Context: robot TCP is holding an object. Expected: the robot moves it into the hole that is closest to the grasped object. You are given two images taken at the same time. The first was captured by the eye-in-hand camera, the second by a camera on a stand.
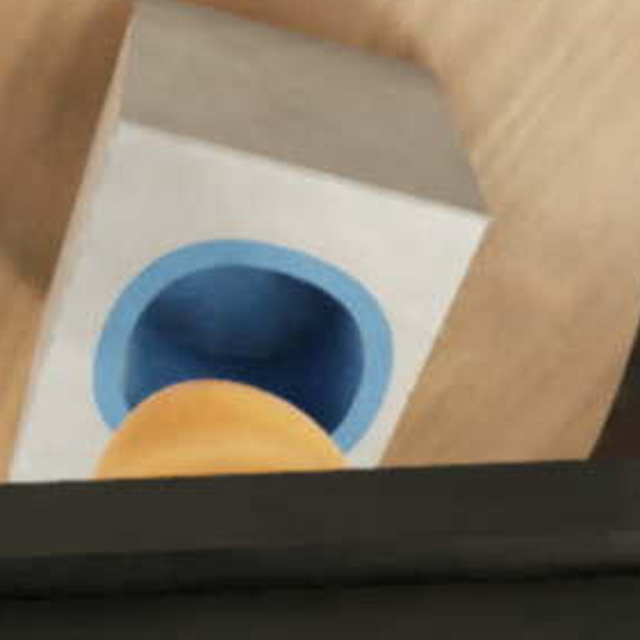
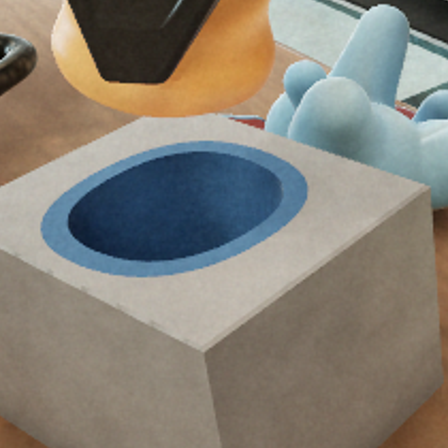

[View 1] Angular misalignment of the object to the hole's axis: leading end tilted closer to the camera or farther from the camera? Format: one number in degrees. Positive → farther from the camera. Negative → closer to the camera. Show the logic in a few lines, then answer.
Leading end at (218, 500)
10 mm back along its center line: (218, 546)
If it were straight, that would be at (218, 561)
The difference has a component of 13.0 px closer to the camera
At about 5.64 px/mm, that's 13.0 / 5.64 = 2.3 mm
Its rear end leans asin(2.3 / 10) = 13° that way, so its leading end points farther from the camera
Answer: 13
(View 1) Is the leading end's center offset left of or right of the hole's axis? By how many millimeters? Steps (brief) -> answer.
Leading end at (218, 500), hole at (242, 368)
Gap along the axis ≈ 27.0 mm
Pushed straight in, it lands at (218, 367)
Its miss has a component of 23.8 px left
Scale that way ≈ 6.23 px/mm
Offset = 23.8 / 6.23 = 3.8 mm
Answer: Left, 3.8 mm
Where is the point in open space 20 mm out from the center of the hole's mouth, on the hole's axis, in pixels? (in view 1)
(244, 463)
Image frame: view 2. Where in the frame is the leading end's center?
(166, 67)
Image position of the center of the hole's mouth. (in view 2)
(177, 202)
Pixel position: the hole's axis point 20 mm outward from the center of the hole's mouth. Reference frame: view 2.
(160, 109)
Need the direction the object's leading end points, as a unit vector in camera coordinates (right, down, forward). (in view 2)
[-0.18, 0.85, 0.50]
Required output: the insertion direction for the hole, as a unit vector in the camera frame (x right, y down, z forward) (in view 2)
[0.04, 0.90, 0.44]
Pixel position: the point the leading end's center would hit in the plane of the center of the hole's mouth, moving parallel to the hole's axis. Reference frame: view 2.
(189, 192)
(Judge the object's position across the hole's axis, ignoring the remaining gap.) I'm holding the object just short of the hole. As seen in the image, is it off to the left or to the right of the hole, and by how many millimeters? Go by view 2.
To the right, 2.5 mm
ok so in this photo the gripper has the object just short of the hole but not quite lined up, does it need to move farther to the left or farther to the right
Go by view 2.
farther to the left
